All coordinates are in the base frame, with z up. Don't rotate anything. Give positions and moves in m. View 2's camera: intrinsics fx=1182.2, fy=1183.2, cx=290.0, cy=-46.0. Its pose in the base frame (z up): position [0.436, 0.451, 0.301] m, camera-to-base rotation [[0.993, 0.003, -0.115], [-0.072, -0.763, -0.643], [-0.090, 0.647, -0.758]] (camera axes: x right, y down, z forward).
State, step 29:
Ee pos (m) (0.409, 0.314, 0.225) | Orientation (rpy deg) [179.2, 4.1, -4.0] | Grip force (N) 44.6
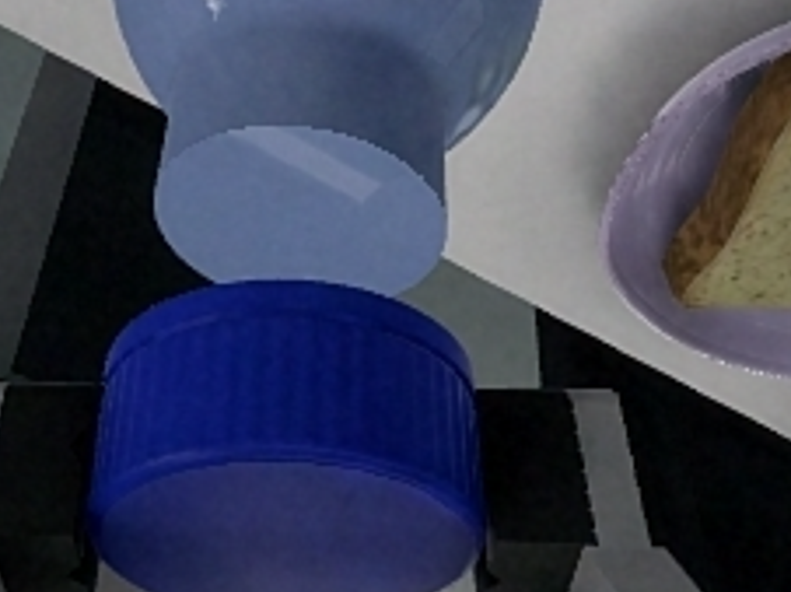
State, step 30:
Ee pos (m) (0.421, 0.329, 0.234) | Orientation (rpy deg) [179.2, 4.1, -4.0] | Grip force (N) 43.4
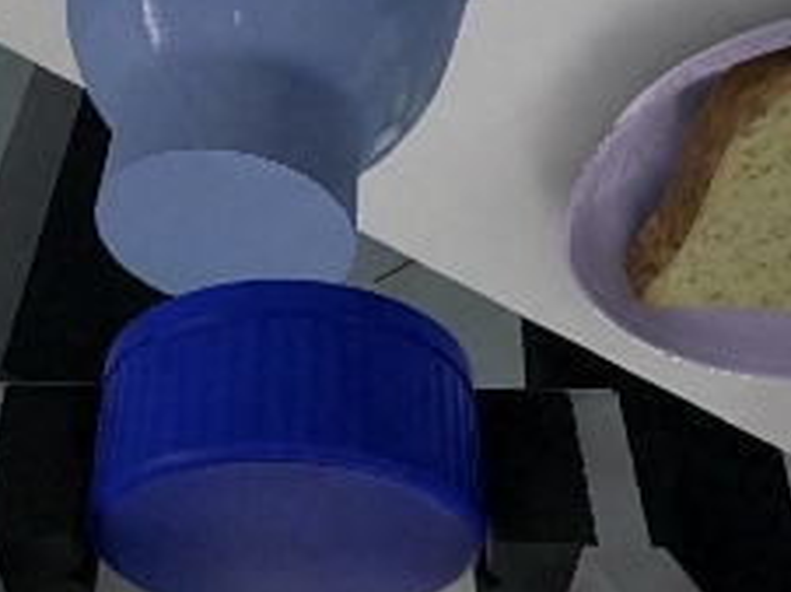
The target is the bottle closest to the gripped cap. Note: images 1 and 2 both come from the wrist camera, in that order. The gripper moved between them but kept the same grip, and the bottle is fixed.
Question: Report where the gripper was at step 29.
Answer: (0.409, 0.314, 0.225)
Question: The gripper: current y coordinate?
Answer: 0.329 m
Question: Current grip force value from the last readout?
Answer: 43.4 N
